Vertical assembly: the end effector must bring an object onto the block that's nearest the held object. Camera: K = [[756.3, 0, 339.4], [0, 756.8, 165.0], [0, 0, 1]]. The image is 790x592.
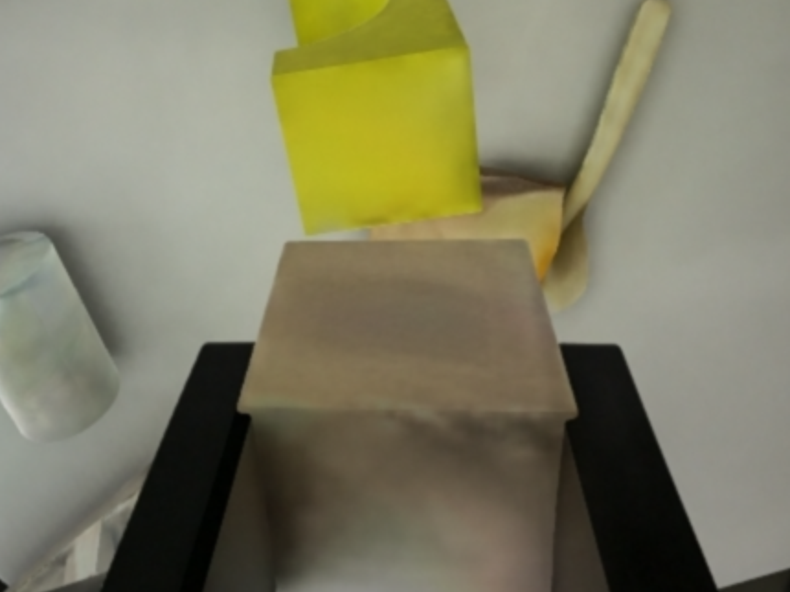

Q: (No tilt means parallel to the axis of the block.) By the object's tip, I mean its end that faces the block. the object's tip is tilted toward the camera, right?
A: no

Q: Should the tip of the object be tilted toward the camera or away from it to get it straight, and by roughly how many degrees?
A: Toward the camera, 6°

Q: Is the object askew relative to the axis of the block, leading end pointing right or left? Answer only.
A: right

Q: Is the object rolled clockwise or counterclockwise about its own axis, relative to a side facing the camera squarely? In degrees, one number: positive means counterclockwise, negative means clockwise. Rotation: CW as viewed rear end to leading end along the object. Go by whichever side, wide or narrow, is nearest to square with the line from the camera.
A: 1

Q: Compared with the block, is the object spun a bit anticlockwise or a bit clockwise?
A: clockwise

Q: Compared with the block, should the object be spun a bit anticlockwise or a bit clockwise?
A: anticlockwise

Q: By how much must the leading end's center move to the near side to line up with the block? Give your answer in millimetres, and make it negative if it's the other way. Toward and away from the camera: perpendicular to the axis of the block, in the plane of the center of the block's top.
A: 9.2

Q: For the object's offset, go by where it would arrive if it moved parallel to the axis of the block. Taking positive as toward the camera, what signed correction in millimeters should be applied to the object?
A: +9.2 mm

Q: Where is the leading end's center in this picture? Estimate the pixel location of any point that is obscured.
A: (406, 337)

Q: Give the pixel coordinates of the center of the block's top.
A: (381, 148)

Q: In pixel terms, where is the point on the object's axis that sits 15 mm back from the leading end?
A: (406, 424)

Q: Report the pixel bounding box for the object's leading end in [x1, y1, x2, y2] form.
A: [283, 235, 528, 426]

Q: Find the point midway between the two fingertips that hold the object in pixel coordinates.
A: (406, 423)

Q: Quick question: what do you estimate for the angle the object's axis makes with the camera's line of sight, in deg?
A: 37

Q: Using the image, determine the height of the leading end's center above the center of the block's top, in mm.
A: 32.0

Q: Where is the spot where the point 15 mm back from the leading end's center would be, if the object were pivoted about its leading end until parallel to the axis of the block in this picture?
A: (420, 435)

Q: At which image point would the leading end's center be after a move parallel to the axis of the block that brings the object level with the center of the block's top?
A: (387, 197)
